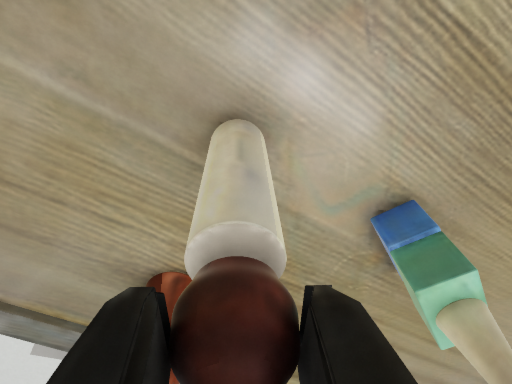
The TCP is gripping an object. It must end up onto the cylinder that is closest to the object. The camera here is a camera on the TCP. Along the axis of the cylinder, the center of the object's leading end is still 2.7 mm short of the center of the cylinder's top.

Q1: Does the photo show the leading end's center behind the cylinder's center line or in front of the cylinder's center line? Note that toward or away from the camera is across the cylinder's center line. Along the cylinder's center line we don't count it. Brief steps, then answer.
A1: Leading end at [236, 288], cylinder at [235, 264]
Gap along the axis ≈ 2.7 mm
Pushed straight on, it lands at [236, 281]
Its miss has a component of 16.4 px away from the viewer
Scale that way ≈ 2.47 px/mm
Offset = 16.4 / 2.47 = 6.6 mm
Answer: behind

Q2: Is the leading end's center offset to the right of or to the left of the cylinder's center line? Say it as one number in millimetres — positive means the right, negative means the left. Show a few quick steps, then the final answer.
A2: Leading end at [236, 288], cylinder at [235, 264]
Gap along the axis ≈ 2.7 mm
Pushed straight on, it lands at [236, 281]
Its miss has a component of 0.8 px to the right
Scale that way ≈ 3.44 px/mm
Offset = 0.8 / 3.44 = 0.2 mm
Answer: 0.2

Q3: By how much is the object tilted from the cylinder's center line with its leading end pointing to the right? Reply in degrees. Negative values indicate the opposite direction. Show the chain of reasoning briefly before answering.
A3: Leading end at [236, 288]
20 mm back along its center line: [235, 356]
If it were straight, that would be at [235, 356]
The difference has a component of 0.1 px to the right
At about 4.32 px/mm, that's 0.1 / 4.32 = 0.0 mm
Its rear end leans asin(0.0 / 20) = 0° that way
Answer: 0

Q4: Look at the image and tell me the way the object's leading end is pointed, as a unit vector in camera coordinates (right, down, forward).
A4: [-0.04, -0.52, 0.85]
